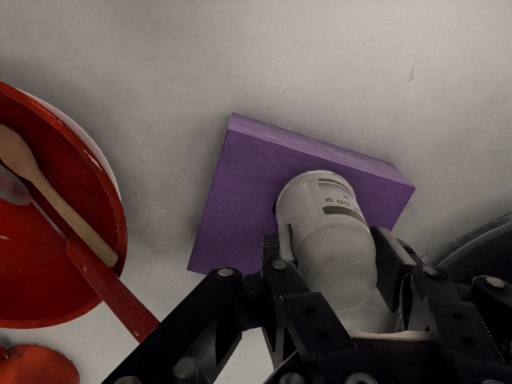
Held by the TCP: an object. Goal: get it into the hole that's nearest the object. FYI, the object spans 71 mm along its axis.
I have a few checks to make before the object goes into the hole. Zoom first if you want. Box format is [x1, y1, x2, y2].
[200, 90, 460, 350]
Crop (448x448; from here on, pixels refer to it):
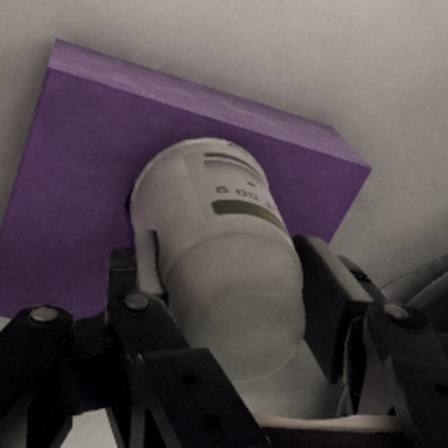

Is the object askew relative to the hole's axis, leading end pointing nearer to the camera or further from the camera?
further

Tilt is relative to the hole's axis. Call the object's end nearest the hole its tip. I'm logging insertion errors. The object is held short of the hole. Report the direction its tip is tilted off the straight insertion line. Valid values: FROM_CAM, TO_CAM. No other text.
FROM_CAM

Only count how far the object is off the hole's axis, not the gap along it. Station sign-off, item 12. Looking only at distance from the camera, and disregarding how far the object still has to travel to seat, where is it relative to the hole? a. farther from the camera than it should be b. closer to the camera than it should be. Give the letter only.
b

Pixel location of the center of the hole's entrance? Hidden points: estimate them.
[192, 215]

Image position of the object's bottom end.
[198, 203]

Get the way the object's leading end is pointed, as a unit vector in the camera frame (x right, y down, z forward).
[0.02, -0.37, 0.93]

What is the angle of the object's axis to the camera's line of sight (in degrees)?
26

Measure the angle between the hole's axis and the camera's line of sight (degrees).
31

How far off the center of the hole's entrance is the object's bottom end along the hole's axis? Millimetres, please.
4.4 mm

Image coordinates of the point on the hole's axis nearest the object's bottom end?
[193, 222]

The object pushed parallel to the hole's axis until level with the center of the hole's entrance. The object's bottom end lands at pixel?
[196, 197]
